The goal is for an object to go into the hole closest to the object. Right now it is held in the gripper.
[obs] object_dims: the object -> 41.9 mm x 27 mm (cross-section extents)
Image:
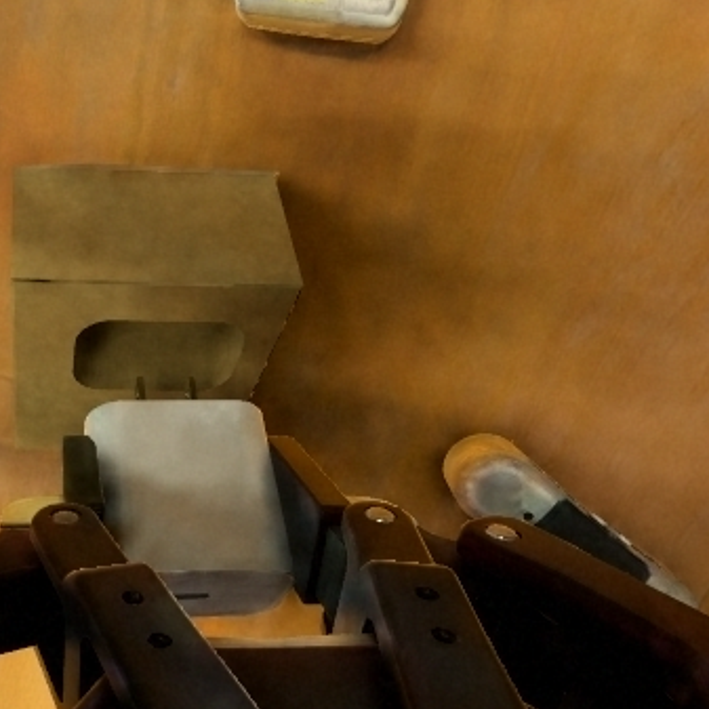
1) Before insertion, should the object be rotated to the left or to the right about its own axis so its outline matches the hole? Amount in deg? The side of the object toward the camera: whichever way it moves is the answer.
right, 2°
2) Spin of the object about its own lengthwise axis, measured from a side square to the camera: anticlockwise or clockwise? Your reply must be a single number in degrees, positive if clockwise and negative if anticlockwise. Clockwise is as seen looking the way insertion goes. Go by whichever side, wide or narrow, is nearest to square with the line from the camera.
+12
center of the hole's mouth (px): [156, 358]
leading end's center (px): [163, 380]
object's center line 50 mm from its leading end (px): [185, 562]
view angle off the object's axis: 52°
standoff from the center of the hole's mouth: 7.8 mm
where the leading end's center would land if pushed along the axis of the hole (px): [161, 356]
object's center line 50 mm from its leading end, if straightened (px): [185, 565]
